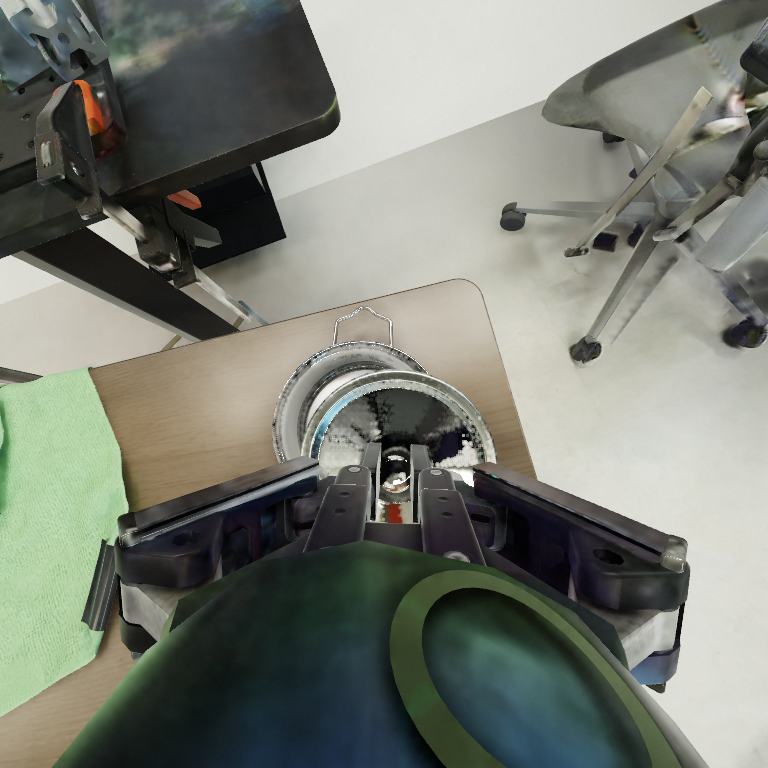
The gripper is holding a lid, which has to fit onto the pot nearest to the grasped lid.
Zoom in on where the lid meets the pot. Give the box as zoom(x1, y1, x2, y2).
zoom(160, 290, 620, 750)
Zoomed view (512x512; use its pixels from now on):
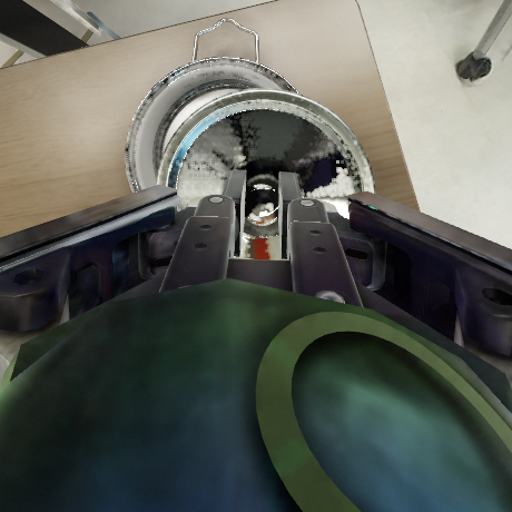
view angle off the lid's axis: 19°

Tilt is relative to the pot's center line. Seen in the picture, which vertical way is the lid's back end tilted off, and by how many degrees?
Down, 16°

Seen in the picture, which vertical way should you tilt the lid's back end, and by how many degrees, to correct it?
Up, 16°

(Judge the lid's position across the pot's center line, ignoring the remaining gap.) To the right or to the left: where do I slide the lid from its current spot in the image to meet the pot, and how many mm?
To the left, 21.9 mm

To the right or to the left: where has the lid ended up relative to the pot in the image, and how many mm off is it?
To the right, 21.9 mm
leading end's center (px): [263, 196]
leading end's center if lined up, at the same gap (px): [216, 149]
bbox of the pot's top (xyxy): [125, 55, 320, 254]
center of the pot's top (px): [220, 151]

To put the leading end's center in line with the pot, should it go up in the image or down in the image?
up

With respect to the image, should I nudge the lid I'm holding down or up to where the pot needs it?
up
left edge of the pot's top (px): [124, 151]
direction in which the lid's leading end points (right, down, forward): [0.09, -0.10, 0.99]

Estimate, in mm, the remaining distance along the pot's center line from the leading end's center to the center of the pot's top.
Hard to tell when looking along the axis: about 5 to 26 mm. A look from the side would help.
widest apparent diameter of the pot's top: 200 px
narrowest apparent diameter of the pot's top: 194 px
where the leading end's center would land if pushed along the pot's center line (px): [264, 194]
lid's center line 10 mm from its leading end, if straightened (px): [262, 197]
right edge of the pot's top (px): [321, 150]
